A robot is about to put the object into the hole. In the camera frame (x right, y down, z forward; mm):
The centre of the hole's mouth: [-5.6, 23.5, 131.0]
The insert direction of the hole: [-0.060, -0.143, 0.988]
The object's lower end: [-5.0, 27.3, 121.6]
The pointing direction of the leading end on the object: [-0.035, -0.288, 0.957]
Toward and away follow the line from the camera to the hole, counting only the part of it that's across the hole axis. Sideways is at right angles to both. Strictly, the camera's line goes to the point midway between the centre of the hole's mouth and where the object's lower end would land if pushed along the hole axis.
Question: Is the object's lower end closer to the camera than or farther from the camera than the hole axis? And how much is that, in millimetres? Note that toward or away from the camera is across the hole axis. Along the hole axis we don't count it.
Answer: farther, 2 mm

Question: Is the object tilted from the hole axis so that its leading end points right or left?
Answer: right

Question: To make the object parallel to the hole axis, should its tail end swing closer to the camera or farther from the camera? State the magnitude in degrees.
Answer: closer, 8.4°
